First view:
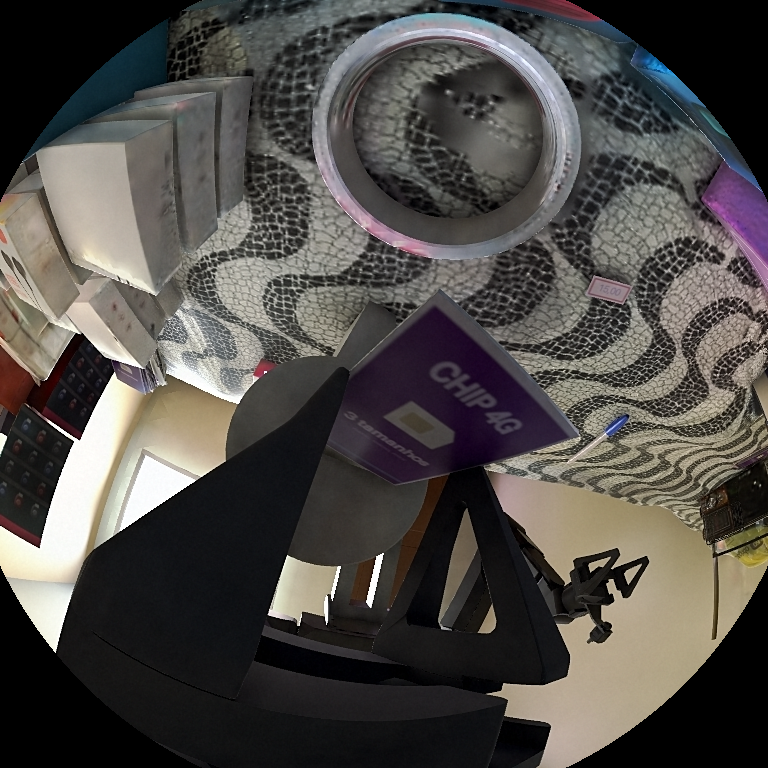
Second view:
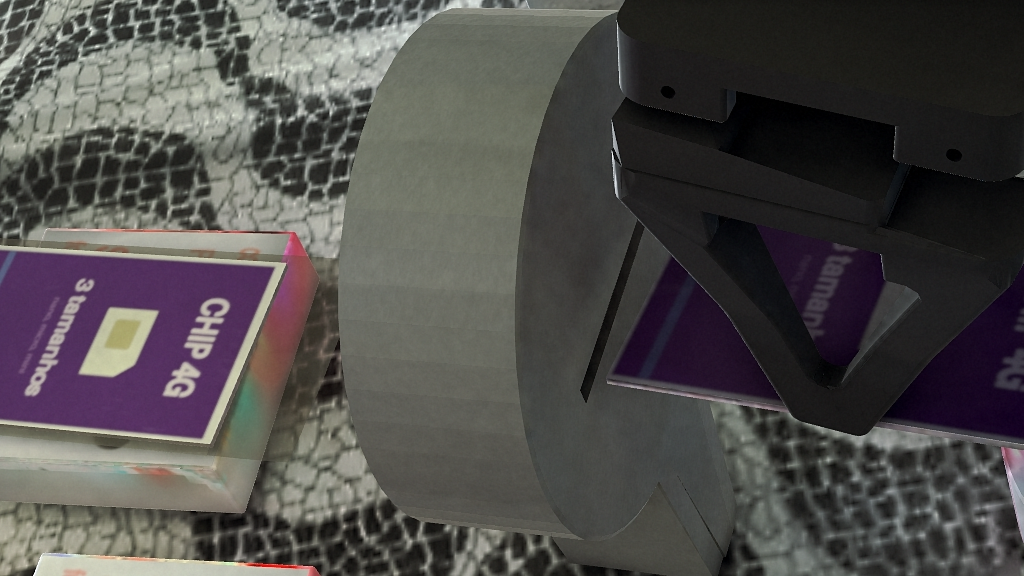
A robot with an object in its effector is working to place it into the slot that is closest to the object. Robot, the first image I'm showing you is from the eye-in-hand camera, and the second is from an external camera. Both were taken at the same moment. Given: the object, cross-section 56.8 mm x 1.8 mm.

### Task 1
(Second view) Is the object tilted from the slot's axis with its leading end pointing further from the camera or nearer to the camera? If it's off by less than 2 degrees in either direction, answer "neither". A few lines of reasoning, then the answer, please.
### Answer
If it were straight, the object would be seen about 70° from end-on
It's seen about 70° from end-on
Its tail end leans 70 - 70 = 0°
So: neither
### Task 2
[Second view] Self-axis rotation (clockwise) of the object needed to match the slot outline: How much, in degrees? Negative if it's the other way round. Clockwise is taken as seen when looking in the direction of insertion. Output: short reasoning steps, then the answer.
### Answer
Across its leading end, its midline runs from (606, 380) to (702, 191)
Matched to the slot, that would run from (611, 395) to (698, 175)
So it's rolled about 10° clockwise
So: -10
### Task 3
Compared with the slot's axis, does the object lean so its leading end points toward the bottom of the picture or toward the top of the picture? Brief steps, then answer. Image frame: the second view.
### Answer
Leading end at (656, 282)
50 mm back along its center line: (899, 316)
If it were straight, that would be at (901, 298)
The difference has a component of 17.7 px toward the bottom of the picture
At about 5.21 px/mm, that's 17.7 / 5.21 = 3.4 mm
Its tail end leans asin(3.4 / 50) = 4° that way, so its leading end points toward the top of the picture
So: up
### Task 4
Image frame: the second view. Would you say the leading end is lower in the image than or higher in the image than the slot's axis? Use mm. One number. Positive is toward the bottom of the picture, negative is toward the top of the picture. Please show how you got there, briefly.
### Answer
Leading end at (656, 282), slot at (623, 277)
Gap along the axis ≈ 7.9 mm
Pushed straight in, it lands at (619, 279)
Its miss has a component of 2.7 px toward the bottom of the picture
Scale that way ≈ 4.95 px/mm
Offset = 2.7 / 4.95 = 0.5 mm
So: 0.5
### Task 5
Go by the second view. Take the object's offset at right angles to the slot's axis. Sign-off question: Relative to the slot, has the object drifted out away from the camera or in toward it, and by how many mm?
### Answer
In toward the camera, 2.1 mm
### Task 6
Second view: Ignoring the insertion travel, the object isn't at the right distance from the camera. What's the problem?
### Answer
It's too close to the camera.
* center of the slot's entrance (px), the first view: (339, 455)
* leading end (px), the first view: (348, 456)
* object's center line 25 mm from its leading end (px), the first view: (376, 444)
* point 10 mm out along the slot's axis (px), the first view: (347, 451)
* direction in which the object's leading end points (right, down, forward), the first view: [-0.54, 0.38, 0.75]
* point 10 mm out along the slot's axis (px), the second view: (669, 280)
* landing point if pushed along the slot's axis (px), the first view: (342, 459)
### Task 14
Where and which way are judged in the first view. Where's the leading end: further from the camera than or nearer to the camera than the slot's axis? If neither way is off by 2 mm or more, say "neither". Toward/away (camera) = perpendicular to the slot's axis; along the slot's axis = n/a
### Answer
neither
